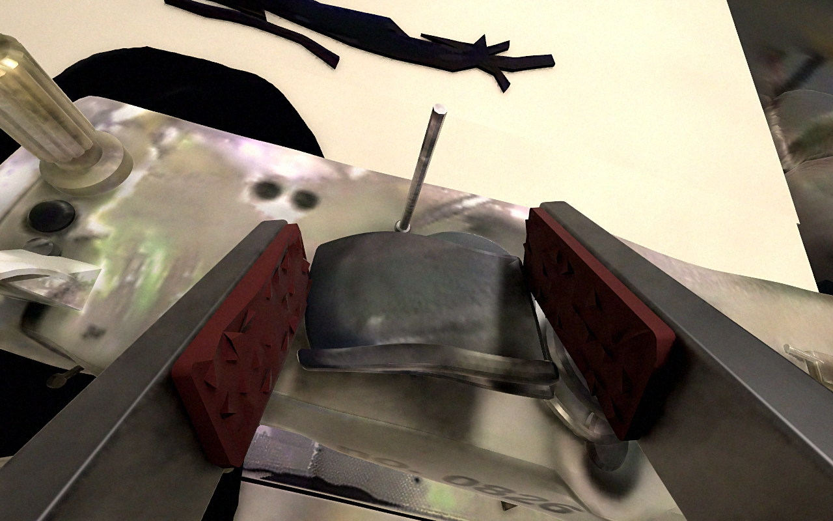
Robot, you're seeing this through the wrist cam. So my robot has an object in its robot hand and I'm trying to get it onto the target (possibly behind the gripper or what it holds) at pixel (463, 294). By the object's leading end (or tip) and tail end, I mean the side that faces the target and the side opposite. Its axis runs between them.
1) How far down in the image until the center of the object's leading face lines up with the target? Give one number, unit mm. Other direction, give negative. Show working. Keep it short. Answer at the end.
Leading end at [423, 303], target at [463, 294]
Gap along the axis ≈ 14.4 mm
Pushed straight on, it lands at [412, 320]
Its miss has a component of 28.2 px down in the image
Scale that way ≈ 3.8 px/mm
Offset = 28.2 / 3.8 = 7.4 mm
=> -7.4
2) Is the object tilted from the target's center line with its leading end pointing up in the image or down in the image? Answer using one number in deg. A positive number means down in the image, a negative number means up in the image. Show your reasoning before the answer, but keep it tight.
Leading end at [423, 303]
10 mm back along its center line: [422, 282]
If it were straight, that would be at [433, 286]
The difference has a component of 4.2 px up in the image
At about 5.11 px/mm, that's 4.2 / 5.11 = 0.8 mm
Its tail end leans asin(0.8 / 10) = 5° that way, so its leading end points down in the image
=> 5
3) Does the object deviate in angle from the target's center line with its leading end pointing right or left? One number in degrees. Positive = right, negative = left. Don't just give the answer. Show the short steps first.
Leading end at [423, 303]
10 mm back along its center line: [422, 282]
If it were straight, that would be at [433, 286]
The difference has a component of 10.7 px left
At about 5.33 px/mm, that's 10.7 / 5.33 = 2.0 mm
Its tail end leans asin(2.0 / 10) = 12° that way, so its leading end points right
=> 12
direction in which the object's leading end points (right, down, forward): [0.03, 0.49, 0.87]
